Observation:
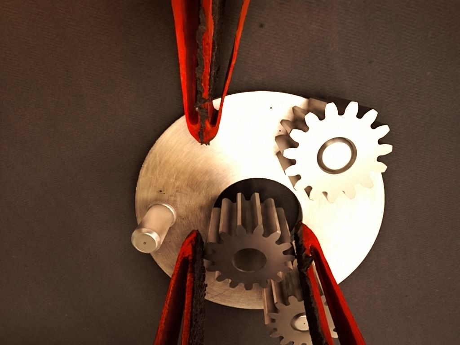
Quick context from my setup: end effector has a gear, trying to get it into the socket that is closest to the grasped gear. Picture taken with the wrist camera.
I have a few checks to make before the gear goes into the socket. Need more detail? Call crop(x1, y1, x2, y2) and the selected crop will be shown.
crop(150, 130, 340, 320)
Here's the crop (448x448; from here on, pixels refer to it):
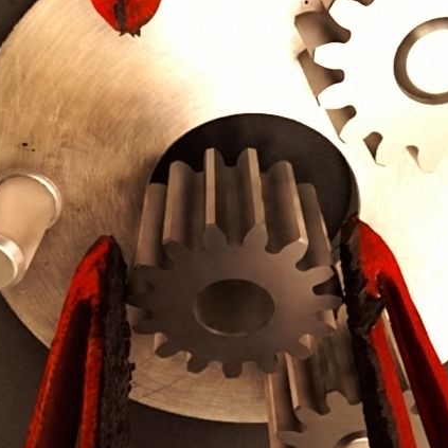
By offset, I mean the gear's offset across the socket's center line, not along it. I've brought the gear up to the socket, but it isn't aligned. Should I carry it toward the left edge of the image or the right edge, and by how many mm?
The right edge, 5.2 mm
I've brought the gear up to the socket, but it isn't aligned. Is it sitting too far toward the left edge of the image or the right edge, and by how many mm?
The left edge, 5.2 mm
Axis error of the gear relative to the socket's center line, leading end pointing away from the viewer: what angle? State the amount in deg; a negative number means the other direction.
-7
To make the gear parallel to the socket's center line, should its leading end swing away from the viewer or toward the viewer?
Away
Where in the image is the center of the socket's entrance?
(251,212)
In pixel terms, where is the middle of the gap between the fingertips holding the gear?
(229,242)
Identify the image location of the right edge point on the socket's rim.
(359,205)
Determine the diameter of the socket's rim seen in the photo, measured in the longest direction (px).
214 px
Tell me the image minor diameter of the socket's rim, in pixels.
182 px
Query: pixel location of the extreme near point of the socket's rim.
(244,113)
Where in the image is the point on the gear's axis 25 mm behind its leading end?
(233,307)
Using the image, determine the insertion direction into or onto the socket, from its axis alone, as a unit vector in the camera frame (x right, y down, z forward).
[0.04, -0.36, 0.93]
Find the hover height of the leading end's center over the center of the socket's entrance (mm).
3.9 mm
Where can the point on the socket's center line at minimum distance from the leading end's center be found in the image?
(252,221)
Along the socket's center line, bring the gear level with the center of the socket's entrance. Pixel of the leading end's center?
(229,213)
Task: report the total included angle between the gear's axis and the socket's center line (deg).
7°
